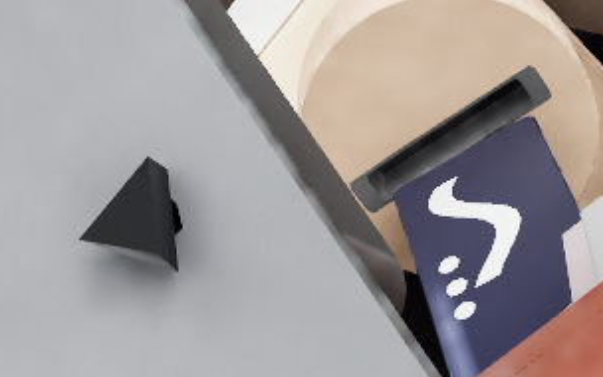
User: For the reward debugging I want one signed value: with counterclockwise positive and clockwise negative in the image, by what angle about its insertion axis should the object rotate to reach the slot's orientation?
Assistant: 4.1°

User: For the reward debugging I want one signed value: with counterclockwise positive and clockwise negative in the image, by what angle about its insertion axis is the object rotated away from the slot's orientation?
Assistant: -4.1°

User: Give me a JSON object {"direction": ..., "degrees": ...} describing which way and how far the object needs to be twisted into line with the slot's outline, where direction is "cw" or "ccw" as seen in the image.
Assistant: {"direction": "ccw", "degrees": 4.1}

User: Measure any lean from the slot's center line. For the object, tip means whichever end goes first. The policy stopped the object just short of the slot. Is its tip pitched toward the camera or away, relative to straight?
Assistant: Its tip is pitched toward the camera.

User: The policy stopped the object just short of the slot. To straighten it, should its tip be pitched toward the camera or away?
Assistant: Its tip should be pitched away from the camera.

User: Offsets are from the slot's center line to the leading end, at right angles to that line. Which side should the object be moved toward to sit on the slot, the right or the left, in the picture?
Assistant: left

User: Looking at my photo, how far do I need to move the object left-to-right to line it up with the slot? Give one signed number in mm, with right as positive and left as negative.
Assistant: -1.4 mm

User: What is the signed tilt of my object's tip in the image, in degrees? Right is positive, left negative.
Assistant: -5.2°

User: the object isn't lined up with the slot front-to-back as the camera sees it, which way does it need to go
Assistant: forward, toward the camera

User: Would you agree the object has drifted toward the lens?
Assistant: No

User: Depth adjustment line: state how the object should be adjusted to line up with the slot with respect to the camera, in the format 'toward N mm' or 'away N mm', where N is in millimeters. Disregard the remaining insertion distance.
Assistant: toward 1.4 mm

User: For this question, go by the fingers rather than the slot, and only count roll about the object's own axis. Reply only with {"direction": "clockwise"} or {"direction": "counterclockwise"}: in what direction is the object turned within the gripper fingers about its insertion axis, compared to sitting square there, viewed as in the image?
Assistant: {"direction": "clockwise"}

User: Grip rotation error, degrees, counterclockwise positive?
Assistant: -6.8°
